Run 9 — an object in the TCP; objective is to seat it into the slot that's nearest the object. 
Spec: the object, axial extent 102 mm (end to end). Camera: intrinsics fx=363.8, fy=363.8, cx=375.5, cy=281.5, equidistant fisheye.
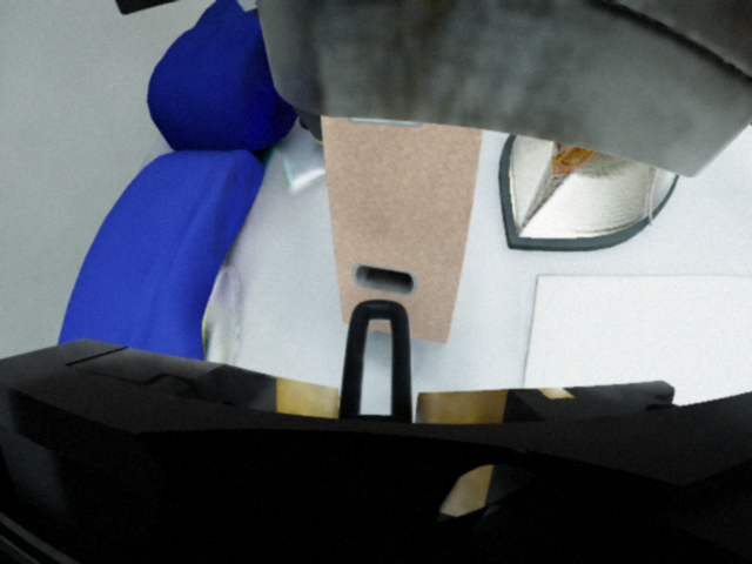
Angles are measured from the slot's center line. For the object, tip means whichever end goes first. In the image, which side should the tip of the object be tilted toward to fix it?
Right
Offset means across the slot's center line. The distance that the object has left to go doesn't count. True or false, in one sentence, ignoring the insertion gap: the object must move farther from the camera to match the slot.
True, it must move farther from the camera.
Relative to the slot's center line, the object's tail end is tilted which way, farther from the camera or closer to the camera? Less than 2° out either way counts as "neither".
Farther
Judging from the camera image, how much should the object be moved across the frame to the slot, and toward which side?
1.6 mm toward the left
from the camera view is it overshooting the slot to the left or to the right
to the right
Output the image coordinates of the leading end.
(380, 302)
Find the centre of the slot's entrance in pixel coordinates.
(384, 279)
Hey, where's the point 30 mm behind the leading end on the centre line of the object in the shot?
(376, 387)
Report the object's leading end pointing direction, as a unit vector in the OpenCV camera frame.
[0.04, -0.79, 0.61]
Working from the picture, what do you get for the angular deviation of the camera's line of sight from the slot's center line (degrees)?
44°
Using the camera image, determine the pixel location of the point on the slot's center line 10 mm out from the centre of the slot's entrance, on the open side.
(377, 297)
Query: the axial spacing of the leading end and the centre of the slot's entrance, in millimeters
17.5 mm
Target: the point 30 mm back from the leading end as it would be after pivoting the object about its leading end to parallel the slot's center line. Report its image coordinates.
(351, 375)
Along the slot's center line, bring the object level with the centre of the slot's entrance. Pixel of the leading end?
(393, 268)
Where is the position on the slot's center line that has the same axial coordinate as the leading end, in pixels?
(371, 312)
